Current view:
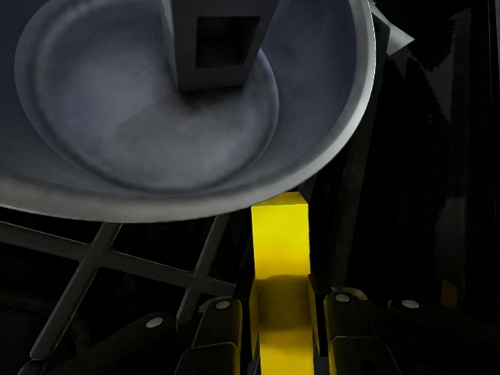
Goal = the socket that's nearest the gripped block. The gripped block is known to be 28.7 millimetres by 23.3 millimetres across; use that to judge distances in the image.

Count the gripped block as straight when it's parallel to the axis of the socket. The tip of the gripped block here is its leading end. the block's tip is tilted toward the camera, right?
yes
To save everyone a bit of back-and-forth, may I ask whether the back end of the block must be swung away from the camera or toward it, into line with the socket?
Toward
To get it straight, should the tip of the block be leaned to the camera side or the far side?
Lean it 10° to the far side.
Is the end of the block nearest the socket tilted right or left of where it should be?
right
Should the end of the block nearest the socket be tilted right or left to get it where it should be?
left
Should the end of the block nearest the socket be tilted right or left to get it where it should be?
left
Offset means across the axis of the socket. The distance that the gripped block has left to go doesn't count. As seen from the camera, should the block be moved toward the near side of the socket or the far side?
near
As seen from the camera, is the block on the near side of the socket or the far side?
far
